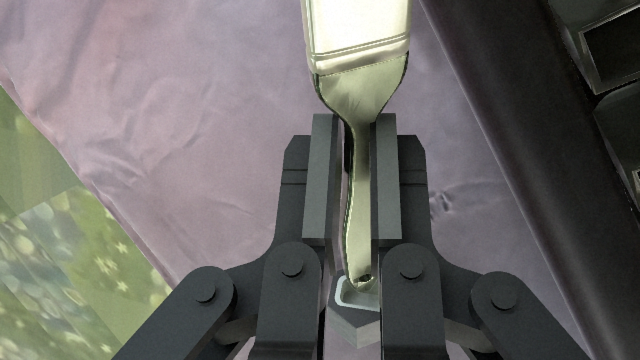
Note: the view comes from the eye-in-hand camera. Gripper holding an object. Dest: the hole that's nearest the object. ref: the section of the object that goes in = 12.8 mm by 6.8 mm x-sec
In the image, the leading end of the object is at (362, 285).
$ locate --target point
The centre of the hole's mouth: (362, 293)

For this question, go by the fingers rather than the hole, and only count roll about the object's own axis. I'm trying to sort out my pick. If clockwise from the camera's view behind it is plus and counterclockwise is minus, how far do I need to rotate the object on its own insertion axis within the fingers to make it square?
20°
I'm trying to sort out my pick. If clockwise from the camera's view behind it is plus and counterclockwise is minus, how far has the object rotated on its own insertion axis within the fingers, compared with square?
-20°
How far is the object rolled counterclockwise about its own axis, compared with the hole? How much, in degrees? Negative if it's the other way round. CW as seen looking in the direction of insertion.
+28
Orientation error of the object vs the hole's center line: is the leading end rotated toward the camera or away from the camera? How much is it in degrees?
toward, 5 degrees
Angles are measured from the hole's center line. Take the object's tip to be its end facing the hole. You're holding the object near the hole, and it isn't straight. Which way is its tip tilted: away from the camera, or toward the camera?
toward
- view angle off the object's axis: 29 degrees
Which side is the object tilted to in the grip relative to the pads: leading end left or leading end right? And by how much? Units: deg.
0 degrees
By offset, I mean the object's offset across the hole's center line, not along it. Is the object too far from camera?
Yes
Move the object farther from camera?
No
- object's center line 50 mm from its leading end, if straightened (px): (361, 216)
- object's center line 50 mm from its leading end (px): (360, 205)
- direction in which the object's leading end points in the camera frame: [0.07, 0.64, 0.77]
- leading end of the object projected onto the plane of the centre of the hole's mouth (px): (362, 288)
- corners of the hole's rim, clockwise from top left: (343, 277), (385, 284), (381, 309), (338, 302)
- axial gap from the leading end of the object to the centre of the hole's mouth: 2.5 mm
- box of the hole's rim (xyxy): [338, 277, 385, 309]
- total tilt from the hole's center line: 5 degrees
